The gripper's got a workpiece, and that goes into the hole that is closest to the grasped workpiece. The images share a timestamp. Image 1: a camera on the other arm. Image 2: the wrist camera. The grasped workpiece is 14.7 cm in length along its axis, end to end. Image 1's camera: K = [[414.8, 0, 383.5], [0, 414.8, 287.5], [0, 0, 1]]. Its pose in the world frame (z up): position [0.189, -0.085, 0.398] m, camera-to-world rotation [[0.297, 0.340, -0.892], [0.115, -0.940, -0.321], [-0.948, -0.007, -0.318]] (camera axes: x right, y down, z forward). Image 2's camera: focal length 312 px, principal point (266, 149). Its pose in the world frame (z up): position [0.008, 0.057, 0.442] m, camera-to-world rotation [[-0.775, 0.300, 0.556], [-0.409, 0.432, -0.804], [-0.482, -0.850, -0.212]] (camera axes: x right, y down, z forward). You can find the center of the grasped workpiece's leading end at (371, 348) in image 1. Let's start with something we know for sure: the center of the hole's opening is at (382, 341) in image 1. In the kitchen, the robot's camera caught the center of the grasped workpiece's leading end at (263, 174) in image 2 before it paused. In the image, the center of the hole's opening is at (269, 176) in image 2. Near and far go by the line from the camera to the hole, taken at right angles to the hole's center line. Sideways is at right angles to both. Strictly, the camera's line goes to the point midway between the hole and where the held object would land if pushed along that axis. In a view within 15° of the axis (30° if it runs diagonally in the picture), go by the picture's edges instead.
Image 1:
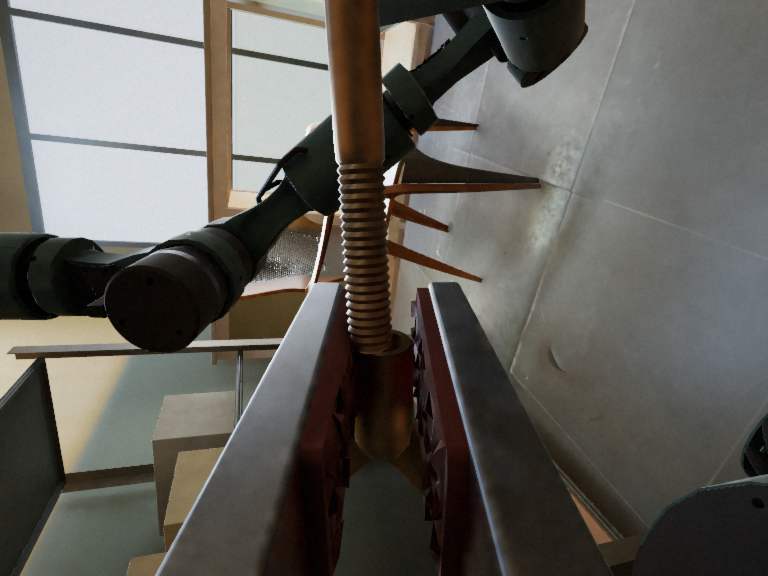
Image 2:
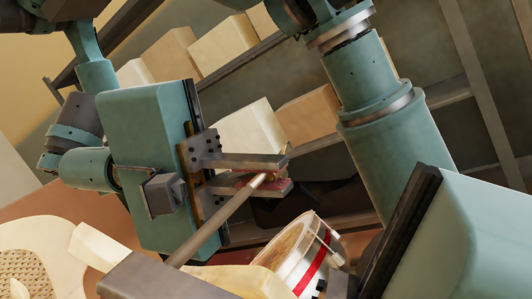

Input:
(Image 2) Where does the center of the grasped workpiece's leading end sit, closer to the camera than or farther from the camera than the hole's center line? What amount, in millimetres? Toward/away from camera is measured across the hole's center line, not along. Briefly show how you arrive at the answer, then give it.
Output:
Image 2: leading end at (263, 174), hole at (269, 176)
Image 1: leading end at (371, 348), hole at (382, 341)
Let g be the gap along the axis, d the offset away from image 2's camera, and s the offset downward in image 2
s ≈ -3.8 mm
In image 2 it looks 2.8 mm out along the axis: 0.6 g + 0.8 d + 0.01 s = 2.8
In image 1 it looks -1.0 mm out along the axis: 0.88 g - 0.39 d + 0.27 s = -1.0
Solving: g = 1.2 mm, d = 2.6 mm
=> farther, 2.6 mm

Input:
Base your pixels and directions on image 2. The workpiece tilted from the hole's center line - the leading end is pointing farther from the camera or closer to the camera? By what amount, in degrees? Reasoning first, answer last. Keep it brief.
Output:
If it were straight, the workpiece would be seen about 38° from end-on
It's seen about 30° from end-on
Its back end leans 38 - 30 = 8° closer to the camera, so its leading end points farther from the camera
=> farther, 8 deg
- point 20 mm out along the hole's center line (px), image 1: (381, 212)
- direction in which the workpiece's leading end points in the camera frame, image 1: [0.05, 0.97, 0.22]
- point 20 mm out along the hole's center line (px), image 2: (255, 188)
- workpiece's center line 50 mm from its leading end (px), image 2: (231, 205)
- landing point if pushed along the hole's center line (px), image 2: (263, 174)
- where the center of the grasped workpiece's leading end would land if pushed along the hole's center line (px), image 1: (371, 356)

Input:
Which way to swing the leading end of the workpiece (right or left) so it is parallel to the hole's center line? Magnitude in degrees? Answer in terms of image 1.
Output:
left, 2 deg

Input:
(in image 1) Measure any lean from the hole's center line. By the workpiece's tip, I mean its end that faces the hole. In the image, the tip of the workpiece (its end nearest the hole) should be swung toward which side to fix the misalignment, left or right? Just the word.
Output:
left
